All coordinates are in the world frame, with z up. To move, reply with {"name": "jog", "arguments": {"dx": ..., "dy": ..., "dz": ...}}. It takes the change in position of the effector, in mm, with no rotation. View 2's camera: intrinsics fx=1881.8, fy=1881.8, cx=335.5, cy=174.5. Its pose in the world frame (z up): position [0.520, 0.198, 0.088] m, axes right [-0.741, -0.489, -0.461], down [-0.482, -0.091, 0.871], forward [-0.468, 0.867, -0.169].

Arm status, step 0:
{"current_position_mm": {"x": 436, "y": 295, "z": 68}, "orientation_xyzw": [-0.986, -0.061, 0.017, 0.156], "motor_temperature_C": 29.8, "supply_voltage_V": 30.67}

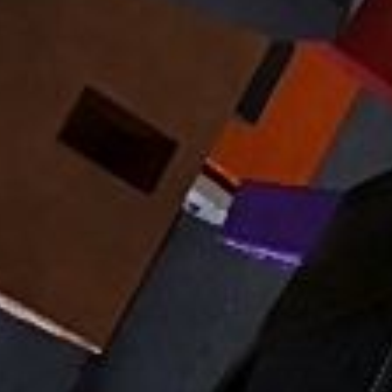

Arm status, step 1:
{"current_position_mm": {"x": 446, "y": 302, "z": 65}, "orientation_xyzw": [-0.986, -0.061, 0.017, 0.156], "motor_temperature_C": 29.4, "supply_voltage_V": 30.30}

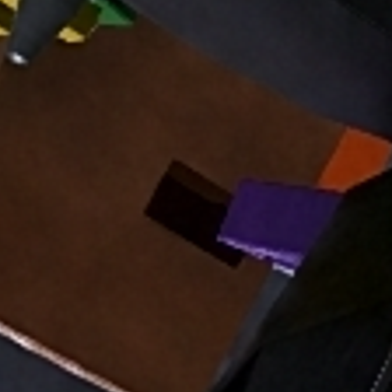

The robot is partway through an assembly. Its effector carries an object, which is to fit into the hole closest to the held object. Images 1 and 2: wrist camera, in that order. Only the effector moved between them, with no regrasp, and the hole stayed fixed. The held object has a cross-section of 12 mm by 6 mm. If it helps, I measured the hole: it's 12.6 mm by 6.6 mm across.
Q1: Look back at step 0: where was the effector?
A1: {"x": 436, "y": 295, "z": 68}
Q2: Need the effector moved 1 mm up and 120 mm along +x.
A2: {"name": "jog", "arguments": {"dx": 120, "dy": 0, "dz": 1}}
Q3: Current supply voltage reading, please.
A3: 30.30 V
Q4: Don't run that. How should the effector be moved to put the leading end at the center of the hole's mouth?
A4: {"name": "jog", "arguments": {"dx": -4, "dy": 25, "dz": -1}}
